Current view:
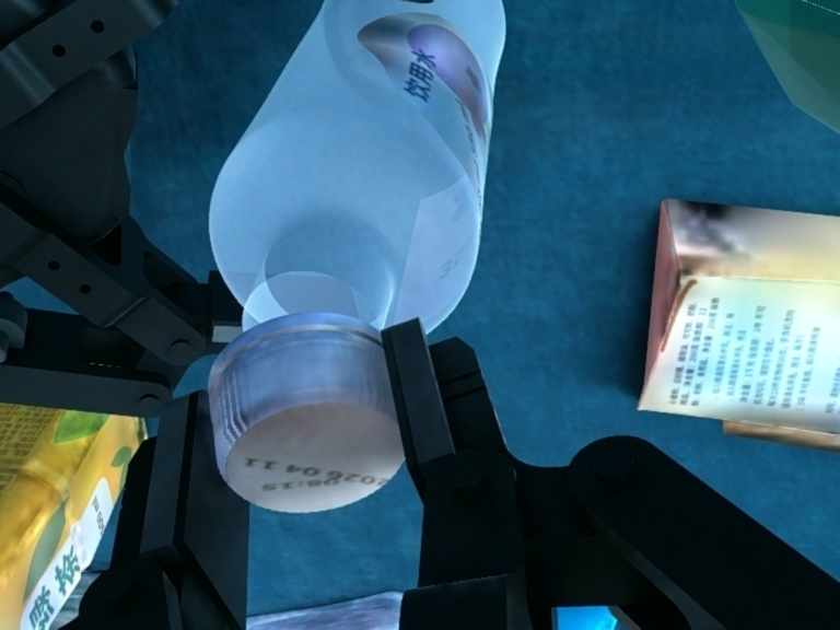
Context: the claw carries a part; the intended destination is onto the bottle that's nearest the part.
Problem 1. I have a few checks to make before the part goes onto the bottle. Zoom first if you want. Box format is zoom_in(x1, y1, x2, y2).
zoom_in(150, 190, 460, 500)
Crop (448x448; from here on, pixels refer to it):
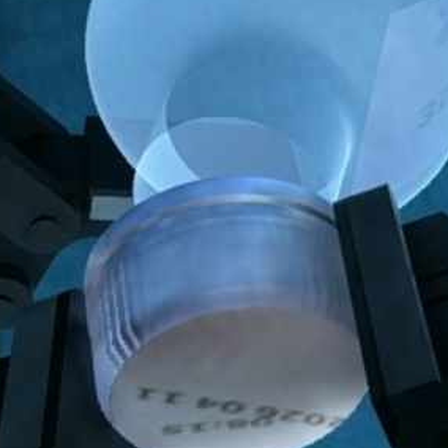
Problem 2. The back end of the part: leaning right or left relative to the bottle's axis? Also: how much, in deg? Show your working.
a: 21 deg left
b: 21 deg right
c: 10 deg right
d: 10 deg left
Leading end at [223, 272]
10 mm back along its center line: [233, 337]
If it were straight, that would be at [205, 323]
The difference has a component of 31.4 px right
At about 8.69 px/mm, that's 31.4 / 8.69 = 3.6 mm
Its back end leans asin(3.6 / 10) = 21° that way, so its leading end points left
Answer: b
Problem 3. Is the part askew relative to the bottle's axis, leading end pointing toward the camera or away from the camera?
Toward
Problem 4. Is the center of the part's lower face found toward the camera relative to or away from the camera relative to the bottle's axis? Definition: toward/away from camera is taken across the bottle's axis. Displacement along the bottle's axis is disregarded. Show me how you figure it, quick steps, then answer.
Leading end at [223, 272], bottle at [232, 204]
Gap along the axis ≈ 8.7 mm
Pushed straight on, it lands at [237, 231]
Its miss has a component of 24.0 px away from the camera
Scale that way ≈ 6.5 px/mm
Offset = 24.0 / 6.5 = 3.7 mm
Answer: Away
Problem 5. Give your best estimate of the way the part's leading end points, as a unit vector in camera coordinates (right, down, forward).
[-0.20, -0.71, 0.68]
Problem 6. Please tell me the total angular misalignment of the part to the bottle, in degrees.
22
